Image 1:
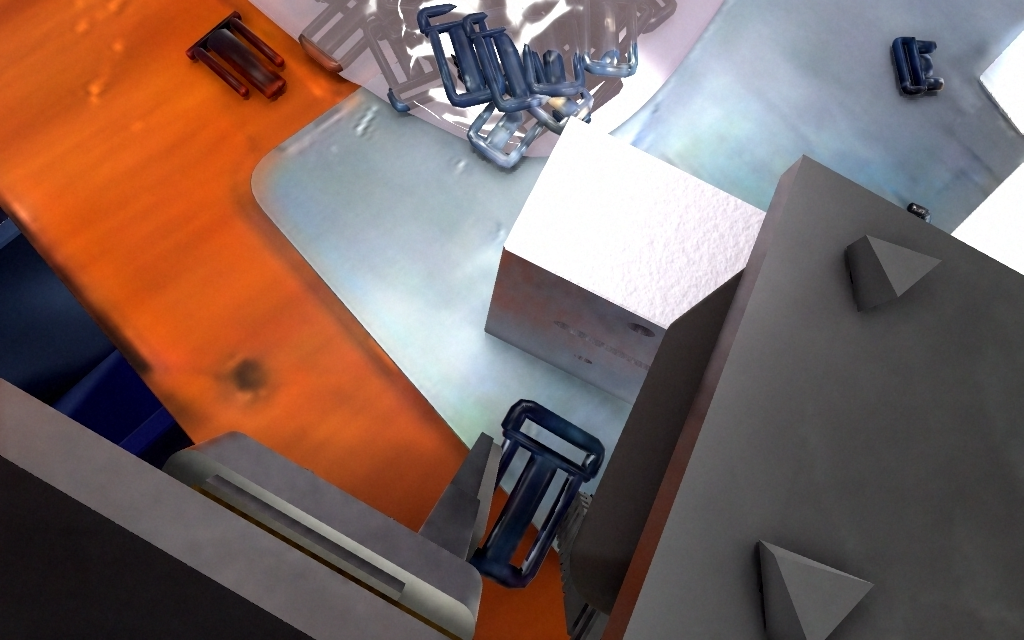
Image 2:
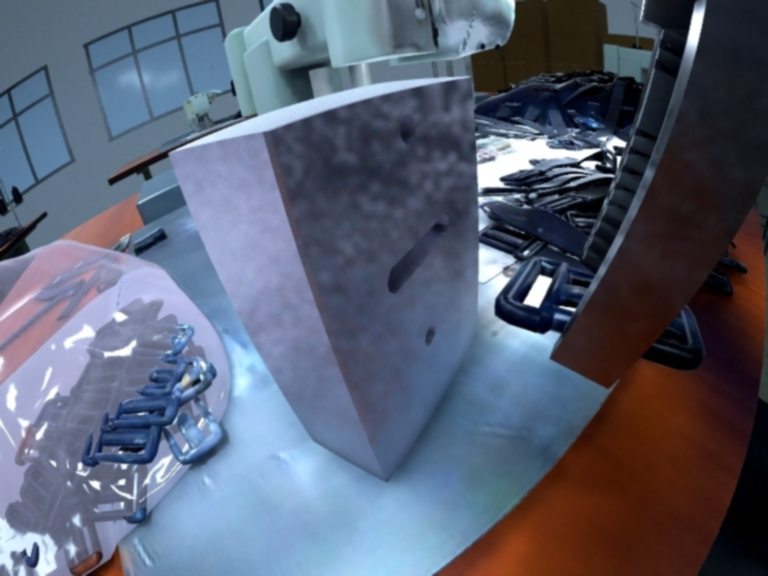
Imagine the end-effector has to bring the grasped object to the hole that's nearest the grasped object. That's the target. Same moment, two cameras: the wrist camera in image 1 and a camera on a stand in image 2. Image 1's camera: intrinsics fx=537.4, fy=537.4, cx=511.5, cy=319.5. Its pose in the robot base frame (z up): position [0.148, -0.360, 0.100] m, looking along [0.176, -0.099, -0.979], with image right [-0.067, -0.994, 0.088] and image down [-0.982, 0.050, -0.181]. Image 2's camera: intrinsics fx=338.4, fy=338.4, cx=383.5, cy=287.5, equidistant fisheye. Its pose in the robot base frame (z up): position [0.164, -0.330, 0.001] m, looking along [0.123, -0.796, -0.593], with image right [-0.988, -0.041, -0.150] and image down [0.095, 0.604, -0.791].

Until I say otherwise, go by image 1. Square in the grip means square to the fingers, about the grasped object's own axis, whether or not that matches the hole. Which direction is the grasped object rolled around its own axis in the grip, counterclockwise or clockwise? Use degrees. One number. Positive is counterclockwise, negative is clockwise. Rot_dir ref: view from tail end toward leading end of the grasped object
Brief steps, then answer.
Across its leading end, its midline runs from (522, 394) to (607, 444)
Square in the fingers, that would run from (520, 394) to (610, 445)
So it's rolled about 12° clockwise
Final answer: -12
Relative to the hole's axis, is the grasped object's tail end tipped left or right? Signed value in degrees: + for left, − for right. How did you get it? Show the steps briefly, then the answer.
Leading end at (565, 419)
30 mm back along its center line: (510, 524)
If it were straight, that would be at (516, 527)
The difference has a component of 6.5 px left
At about 3.99 px/mm, that's 6.5 / 3.99 = 1.6 mm
Its tail end leans asin(1.6 / 30) = 3° that way, so its leading end points right
Final answer: 3
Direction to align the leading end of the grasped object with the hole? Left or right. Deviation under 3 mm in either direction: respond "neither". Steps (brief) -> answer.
Leading end at (565, 419), hole at (606, 347)
Gap along the axis ≈ 22.0 mm
Pushed straight in, it lands at (599, 346)
Its miss has a component of 6.7 px left
Scale that way ≈ 3.75 px/mm
Offset = 6.7 / 3.75 = 1.8 mm
Final answer: neither
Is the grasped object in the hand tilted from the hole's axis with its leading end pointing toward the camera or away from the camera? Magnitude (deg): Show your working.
Leading end at (565, 419)
30 mm back along its center line: (510, 524)
If it were straight, that would be at (516, 527)
The difference has a component of 0.0 px away from the camera
At about 0.52 px/mm, that's 0.0 / 0.52 = 0.0 mm
Its tail end leans asin(0.0 / 30) = 0° that way
Final answer: 0 deg
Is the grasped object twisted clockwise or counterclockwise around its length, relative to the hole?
clockwise
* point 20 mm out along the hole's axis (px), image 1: (575, 415)
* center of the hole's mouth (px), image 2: (422, 249)
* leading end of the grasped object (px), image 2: (510, 281)
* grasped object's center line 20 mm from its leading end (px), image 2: (599, 306)
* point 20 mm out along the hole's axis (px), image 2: (504, 266)
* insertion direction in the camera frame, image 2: [-0.84, -0.22, 0.50]
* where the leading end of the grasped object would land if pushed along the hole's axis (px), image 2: (420, 261)
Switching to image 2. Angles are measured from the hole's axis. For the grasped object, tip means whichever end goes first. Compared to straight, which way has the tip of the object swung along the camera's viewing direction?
Away from the camera
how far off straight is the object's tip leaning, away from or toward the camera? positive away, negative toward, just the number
+2°
